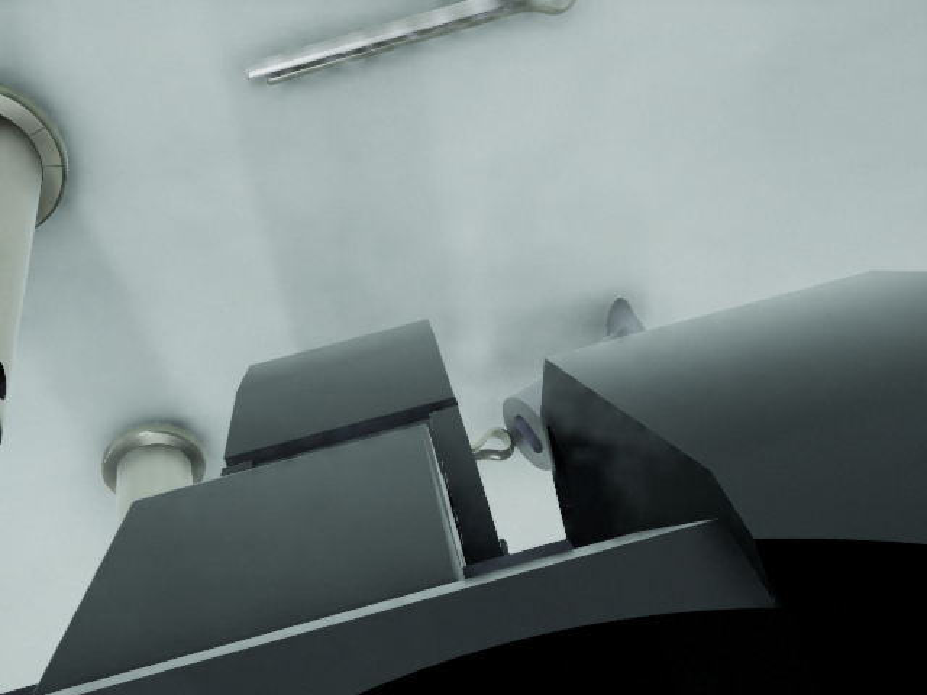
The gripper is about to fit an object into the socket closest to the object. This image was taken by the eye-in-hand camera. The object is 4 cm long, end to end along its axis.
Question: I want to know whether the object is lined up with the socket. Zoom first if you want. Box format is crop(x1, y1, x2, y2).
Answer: crop(430, 360, 580, 510)
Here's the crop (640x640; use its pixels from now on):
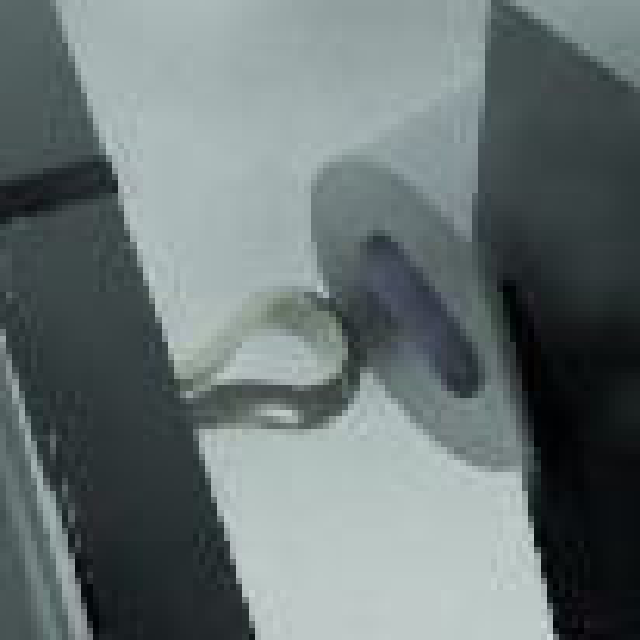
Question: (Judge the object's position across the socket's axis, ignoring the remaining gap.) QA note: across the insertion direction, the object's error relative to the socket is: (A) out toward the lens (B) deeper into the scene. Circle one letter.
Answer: B
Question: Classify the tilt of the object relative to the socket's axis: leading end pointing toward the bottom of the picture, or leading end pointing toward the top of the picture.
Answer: down
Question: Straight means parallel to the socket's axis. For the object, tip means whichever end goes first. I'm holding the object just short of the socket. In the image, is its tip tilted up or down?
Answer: Down
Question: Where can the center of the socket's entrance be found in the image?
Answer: (421, 315)
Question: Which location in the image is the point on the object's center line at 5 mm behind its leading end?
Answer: (254, 371)
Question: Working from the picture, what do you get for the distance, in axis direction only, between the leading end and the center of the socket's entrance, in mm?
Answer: 0.1
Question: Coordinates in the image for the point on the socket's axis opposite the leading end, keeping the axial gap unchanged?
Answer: (420, 316)
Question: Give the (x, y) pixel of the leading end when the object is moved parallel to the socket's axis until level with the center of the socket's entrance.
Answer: (356, 333)
